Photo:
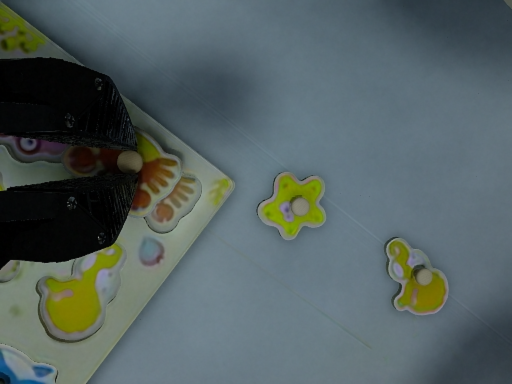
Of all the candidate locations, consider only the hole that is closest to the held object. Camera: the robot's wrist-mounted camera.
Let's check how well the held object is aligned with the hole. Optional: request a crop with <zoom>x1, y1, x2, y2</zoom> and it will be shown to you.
<zoom>10, 40, 250, 280</zoom>
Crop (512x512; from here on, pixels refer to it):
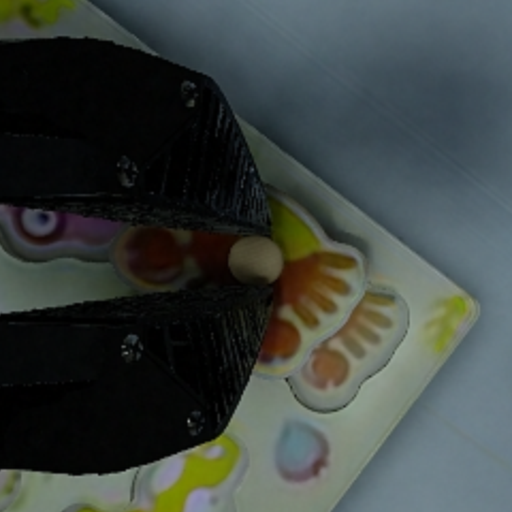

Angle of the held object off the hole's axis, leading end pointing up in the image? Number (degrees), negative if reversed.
0

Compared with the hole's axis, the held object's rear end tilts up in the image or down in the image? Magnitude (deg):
0°

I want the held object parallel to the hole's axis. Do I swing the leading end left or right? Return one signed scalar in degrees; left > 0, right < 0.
-11

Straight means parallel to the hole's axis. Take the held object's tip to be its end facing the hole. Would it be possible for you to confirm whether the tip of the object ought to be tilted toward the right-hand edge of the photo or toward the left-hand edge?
It ought to be tilted toward the right-hand edge.

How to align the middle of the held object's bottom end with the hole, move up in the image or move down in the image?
Down
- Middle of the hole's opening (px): (299, 312)
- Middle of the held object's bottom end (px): (245, 264)
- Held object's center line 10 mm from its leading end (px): (246, 265)
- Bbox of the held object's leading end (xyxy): [110, 142, 366, 377]
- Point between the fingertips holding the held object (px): (255, 260)
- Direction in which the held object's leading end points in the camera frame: [-0.37, -0.09, 0.93]
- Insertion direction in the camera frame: [-0.19, -0.10, 0.98]

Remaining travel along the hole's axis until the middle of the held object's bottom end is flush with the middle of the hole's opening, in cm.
Can't tell exactly when looking along the axis: about 1.60 to 4.10 cm. A side view would settle it.
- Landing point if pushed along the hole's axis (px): (258, 262)
